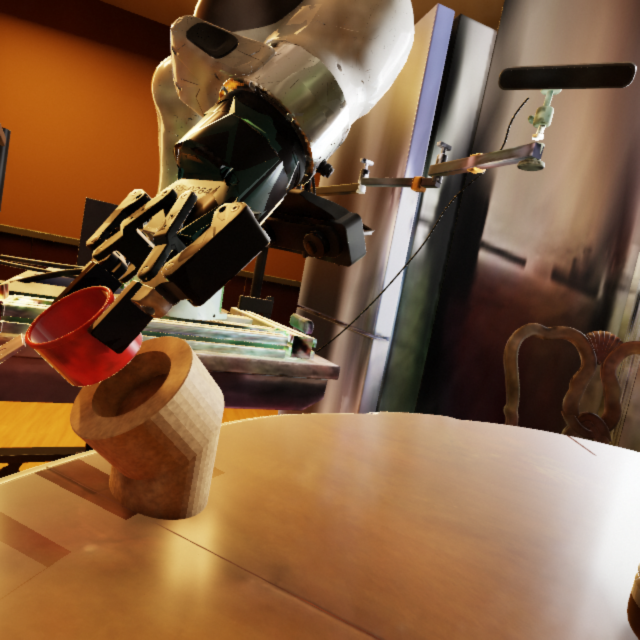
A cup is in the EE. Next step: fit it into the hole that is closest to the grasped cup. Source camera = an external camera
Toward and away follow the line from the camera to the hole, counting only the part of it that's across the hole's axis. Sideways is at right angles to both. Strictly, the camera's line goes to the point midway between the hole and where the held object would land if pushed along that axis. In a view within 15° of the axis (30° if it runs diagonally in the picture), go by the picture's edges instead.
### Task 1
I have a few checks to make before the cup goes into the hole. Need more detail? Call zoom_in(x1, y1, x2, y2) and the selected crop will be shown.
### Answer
zoom_in(20, 250, 230, 460)
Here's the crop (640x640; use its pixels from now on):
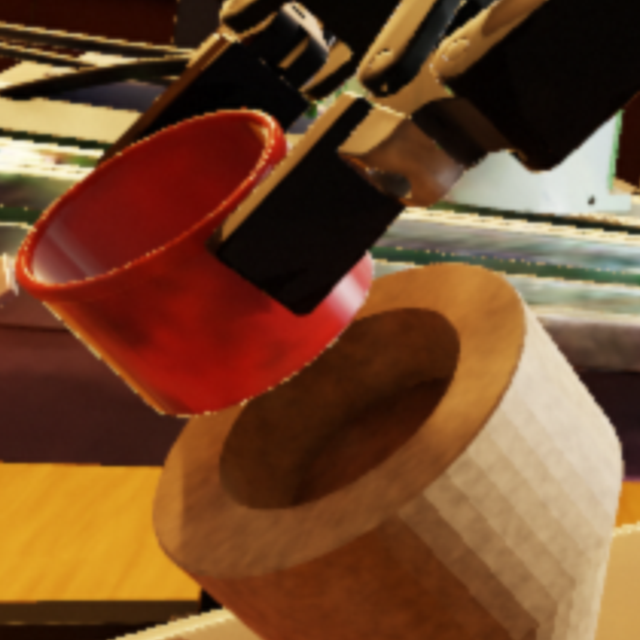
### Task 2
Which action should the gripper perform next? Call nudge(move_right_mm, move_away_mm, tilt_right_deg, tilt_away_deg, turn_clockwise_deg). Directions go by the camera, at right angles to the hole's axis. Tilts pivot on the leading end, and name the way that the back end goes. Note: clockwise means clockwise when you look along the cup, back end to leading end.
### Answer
nudge(1.1, -25.3, -1, 1, 0)
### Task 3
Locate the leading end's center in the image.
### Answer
(261, 322)
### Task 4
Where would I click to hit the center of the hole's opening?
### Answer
(340, 401)
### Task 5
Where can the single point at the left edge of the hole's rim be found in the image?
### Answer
(224, 492)
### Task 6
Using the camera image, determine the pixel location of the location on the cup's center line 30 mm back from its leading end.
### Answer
(167, 215)
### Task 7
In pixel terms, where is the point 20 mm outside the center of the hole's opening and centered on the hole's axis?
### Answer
(278, 332)
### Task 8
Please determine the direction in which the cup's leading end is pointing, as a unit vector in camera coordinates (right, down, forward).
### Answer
[0.29, 0.73, 0.62]
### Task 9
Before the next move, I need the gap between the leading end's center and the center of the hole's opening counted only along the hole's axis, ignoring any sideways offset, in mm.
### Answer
11 mm
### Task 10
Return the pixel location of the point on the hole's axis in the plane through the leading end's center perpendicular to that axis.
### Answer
(308, 365)
